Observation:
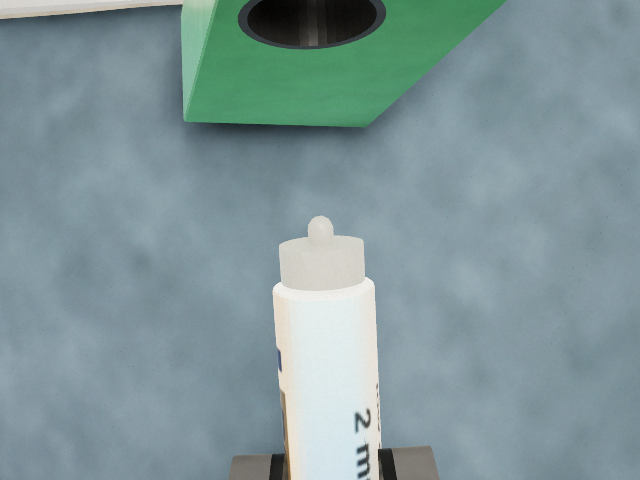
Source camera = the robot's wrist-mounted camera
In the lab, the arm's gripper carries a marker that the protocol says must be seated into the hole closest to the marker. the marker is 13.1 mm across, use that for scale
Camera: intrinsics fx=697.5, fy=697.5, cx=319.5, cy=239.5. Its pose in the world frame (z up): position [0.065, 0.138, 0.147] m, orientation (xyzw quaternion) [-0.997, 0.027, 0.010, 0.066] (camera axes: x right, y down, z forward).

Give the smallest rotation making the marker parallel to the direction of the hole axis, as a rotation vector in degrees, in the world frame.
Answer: [-19, 0, 0]
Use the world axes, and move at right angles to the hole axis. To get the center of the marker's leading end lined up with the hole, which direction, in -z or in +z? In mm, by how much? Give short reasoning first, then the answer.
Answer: Move right ≈ 0.4 mm, along [1.00, 0.00, -0.01]
Move away from the camera ≈ 5.4 mm, along [-0.01, 0.00, -1.00]
z: 0.4 × -0.01 + 5.4 × -1.0 = -5.4 mm
Final answer: -z, 5.4 mm
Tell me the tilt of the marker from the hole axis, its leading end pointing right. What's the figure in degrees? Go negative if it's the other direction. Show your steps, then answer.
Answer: Leading end at [319, 215]
30 mm back along its center line: [332, 435]
If it were straight, that would be at [332, 460]
The difference has a component of 0.4 px right
At about 7.82 px/mm, that's 0.4 / 7.82 = 0.1 mm
Its tail end leans asin(0.1 / 30) = 0° that way
Final answer: 0
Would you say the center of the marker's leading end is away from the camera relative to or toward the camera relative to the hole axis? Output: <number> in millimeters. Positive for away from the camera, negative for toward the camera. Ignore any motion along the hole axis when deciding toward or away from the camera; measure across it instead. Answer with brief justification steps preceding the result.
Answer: Leading end at [319, 215], hole at [312, 19]
Gap along the axis ≈ 28.8 mm
Pushed straight in, it lands at [308, 1]
Its miss has a component of 18.1 px toward the camera
Scale that way ≈ 3.37 px/mm
Offset = 18.1 / 3.37 = 5.4 mm
Final answer: -5.4
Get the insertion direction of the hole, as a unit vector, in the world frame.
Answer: [0.00, 1.00, 0.00]
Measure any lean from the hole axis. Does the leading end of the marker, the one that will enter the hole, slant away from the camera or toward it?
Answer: toward
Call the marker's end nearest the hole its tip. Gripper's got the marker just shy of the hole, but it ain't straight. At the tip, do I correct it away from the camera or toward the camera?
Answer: Away
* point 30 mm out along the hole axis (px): [323, 231]
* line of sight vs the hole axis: 65°
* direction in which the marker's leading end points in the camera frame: [-0.06, -0.98, -0.19]
